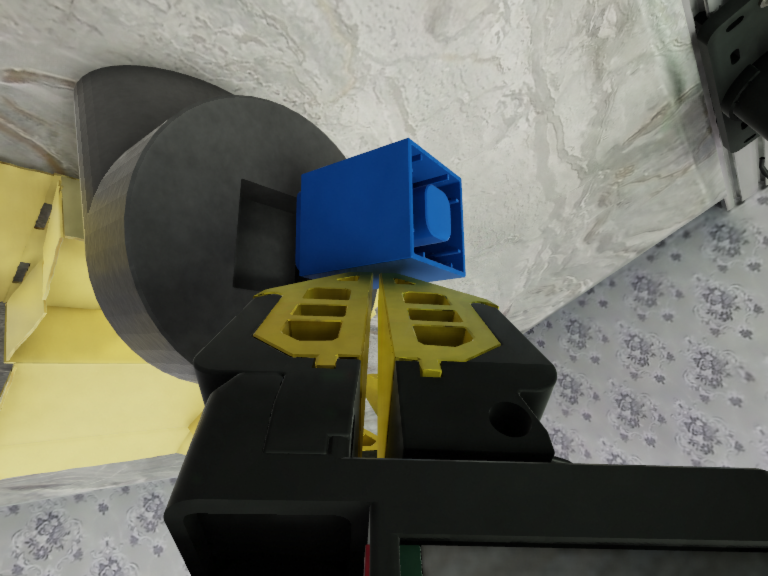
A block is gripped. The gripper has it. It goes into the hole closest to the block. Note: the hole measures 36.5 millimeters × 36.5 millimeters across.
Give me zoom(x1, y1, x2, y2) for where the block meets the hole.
zoom(130, 110, 490, 470)
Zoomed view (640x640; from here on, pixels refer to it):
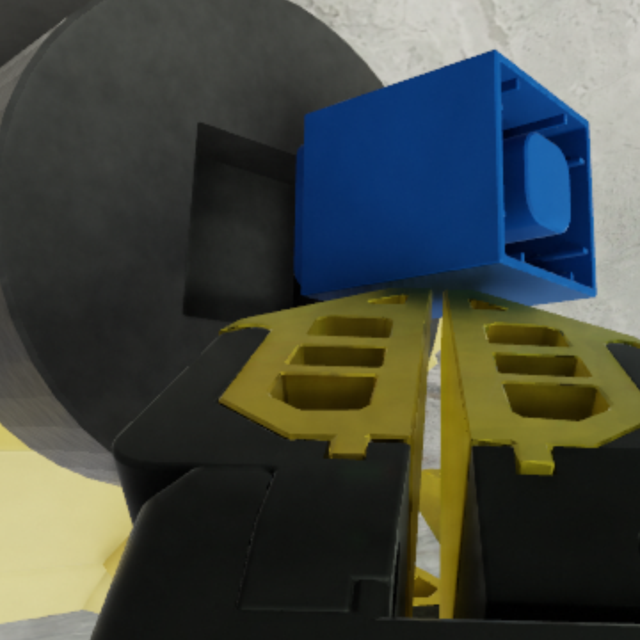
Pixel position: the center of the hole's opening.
[273, 237]
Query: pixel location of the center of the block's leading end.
[345, 229]
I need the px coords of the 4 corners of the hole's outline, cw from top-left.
[197, 121], [346, 173], [338, 338], [182, 315]
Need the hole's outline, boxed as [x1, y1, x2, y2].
[182, 121, 346, 338]
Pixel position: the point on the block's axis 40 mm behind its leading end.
[534, 186]
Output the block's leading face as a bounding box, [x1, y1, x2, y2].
[291, 139, 390, 309]
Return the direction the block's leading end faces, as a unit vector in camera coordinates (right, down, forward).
[-0.82, 0.11, 0.56]
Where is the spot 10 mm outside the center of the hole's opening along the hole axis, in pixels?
[304, 229]
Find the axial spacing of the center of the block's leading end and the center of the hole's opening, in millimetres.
18.7 mm
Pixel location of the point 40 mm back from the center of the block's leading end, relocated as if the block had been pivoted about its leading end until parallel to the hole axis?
[517, 189]
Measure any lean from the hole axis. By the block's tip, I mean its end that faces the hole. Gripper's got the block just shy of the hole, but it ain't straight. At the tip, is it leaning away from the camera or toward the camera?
Toward
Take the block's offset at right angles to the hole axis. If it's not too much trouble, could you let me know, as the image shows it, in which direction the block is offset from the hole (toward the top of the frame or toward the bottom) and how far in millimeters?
Toward the bottom of the frame, 1.7 mm
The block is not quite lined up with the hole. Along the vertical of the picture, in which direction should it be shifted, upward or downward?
Upward
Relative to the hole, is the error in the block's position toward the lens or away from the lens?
Away from the lens
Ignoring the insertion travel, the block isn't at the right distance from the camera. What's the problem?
It's too far from the camera.
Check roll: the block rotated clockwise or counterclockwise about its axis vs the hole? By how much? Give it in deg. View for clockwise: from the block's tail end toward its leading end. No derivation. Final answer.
Counterclockwise, 1 degree
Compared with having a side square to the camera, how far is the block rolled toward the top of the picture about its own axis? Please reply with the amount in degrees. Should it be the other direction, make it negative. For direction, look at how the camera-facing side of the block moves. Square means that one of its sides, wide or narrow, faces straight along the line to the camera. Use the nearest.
21
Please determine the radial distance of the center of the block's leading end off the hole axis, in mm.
2.8 mm
